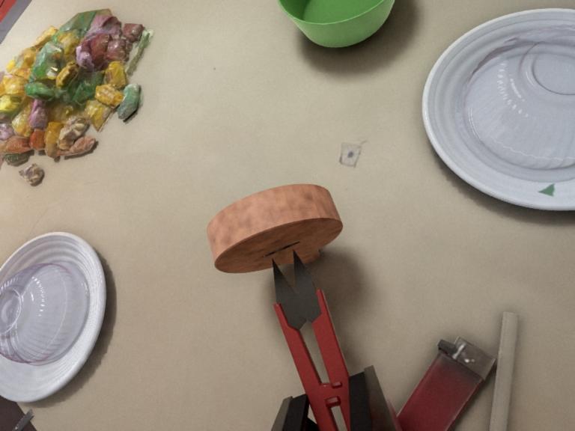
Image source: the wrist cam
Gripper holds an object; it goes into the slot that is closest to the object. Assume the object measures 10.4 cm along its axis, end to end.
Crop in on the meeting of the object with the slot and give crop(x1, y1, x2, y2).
crop(200, 190, 410, 400)
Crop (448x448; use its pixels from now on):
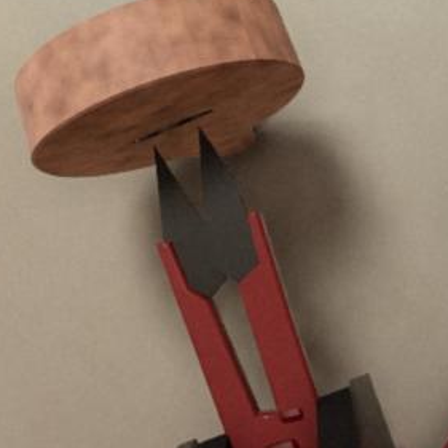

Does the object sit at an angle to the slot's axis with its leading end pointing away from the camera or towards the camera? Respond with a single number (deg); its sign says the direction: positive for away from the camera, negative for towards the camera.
-1

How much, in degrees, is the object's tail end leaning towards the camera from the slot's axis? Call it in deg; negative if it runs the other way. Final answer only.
-1

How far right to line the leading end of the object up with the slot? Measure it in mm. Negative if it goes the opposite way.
0

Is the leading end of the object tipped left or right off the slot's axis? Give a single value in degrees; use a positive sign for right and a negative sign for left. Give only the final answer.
-1

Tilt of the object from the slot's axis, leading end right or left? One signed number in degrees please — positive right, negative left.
-1

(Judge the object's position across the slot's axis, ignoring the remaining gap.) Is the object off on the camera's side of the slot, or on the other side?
the camera's side

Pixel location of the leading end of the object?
[176, 135]

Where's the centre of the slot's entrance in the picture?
[172, 126]

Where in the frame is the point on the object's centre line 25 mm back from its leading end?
[210, 237]

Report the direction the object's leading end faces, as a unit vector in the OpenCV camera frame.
[-0.32, -0.88, 0.34]

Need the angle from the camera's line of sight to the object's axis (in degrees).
76

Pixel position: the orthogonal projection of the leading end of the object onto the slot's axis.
[176, 138]

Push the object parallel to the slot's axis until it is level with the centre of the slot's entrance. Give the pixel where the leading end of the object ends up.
[172, 123]
